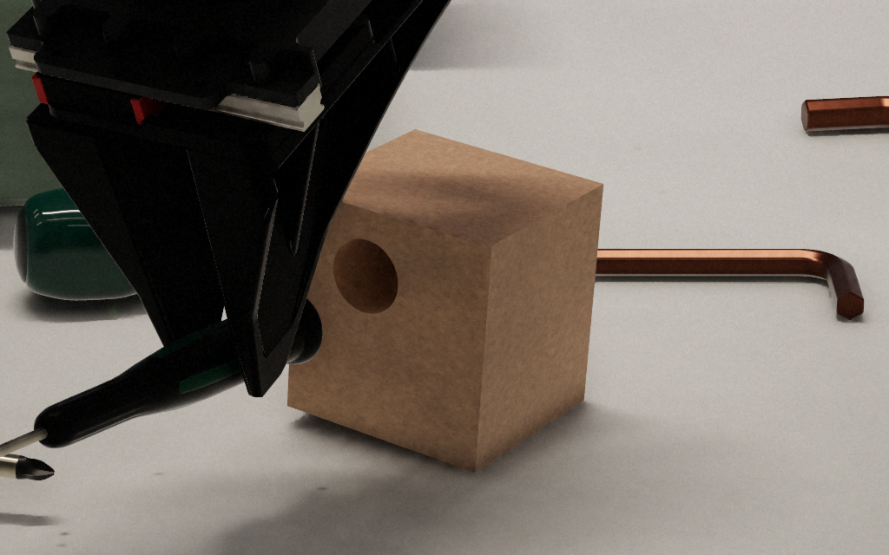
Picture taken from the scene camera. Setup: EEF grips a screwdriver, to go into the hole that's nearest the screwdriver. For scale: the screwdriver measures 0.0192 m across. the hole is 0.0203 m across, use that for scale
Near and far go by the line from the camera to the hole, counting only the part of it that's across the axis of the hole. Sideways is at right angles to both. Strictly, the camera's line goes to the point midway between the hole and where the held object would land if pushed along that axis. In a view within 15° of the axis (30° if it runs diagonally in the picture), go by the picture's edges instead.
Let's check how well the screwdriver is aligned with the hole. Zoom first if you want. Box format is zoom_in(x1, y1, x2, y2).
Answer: zoom_in(100, 50, 500, 450)
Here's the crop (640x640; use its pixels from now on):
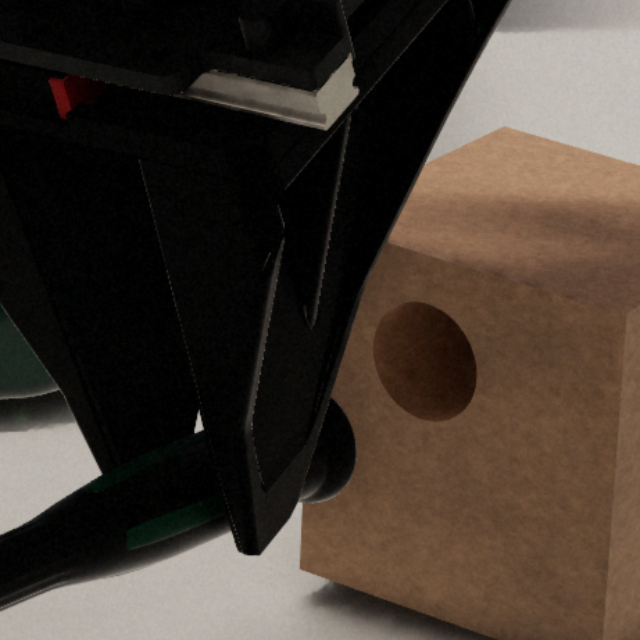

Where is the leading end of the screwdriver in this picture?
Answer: (312, 440)

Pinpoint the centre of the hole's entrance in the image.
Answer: (424, 361)

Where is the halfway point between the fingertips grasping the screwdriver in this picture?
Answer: (236, 483)

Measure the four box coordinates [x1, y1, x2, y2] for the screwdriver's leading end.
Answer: [263, 381, 361, 498]

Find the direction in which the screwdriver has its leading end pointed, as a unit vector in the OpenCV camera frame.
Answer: [0.53, -0.23, 0.81]

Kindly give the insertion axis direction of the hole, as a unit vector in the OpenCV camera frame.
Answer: [0.55, -0.30, 0.78]

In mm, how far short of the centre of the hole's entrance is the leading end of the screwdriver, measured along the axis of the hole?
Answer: 27.3 mm

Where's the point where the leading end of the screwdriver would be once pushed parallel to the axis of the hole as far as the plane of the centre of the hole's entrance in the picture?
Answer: (411, 386)

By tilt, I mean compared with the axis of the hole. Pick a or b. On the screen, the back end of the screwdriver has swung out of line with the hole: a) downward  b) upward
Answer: b

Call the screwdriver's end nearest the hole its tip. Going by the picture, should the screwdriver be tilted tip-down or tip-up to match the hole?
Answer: tip-up

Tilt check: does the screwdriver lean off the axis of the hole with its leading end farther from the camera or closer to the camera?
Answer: Farther

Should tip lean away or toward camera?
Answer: toward

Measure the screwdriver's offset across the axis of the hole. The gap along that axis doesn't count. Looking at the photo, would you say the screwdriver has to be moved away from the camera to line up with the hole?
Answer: No
